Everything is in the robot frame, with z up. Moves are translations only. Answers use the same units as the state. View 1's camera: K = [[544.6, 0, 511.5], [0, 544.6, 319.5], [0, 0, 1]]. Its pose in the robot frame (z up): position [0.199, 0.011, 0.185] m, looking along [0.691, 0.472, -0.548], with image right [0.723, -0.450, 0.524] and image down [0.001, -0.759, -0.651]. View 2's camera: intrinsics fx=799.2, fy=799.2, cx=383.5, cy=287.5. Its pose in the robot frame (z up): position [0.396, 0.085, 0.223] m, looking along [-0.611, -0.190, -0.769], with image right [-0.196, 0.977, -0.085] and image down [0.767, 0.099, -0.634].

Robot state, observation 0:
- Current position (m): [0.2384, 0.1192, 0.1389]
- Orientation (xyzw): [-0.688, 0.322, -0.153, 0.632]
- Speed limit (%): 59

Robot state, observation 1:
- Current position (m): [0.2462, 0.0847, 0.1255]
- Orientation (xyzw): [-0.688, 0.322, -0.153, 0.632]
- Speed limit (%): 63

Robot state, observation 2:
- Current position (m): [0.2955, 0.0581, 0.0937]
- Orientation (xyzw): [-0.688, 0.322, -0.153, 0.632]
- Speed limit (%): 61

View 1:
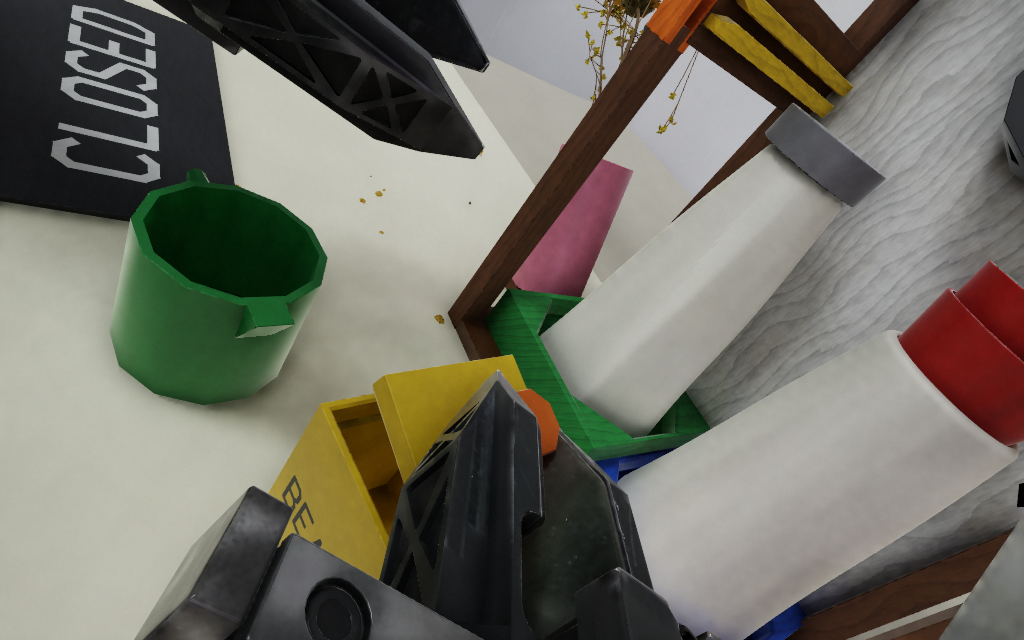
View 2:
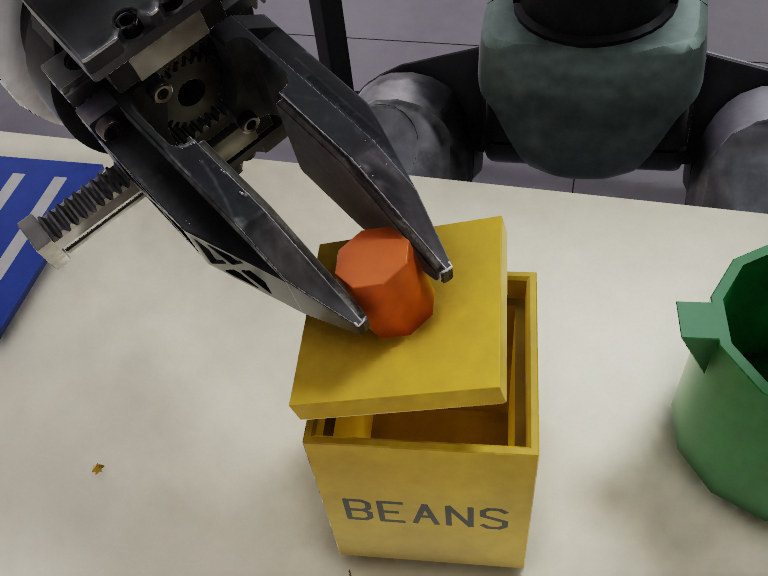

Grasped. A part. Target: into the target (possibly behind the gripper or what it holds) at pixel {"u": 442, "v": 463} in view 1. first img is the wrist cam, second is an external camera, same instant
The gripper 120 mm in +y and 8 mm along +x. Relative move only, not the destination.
[0.0080, 0.1200, 0.0000]
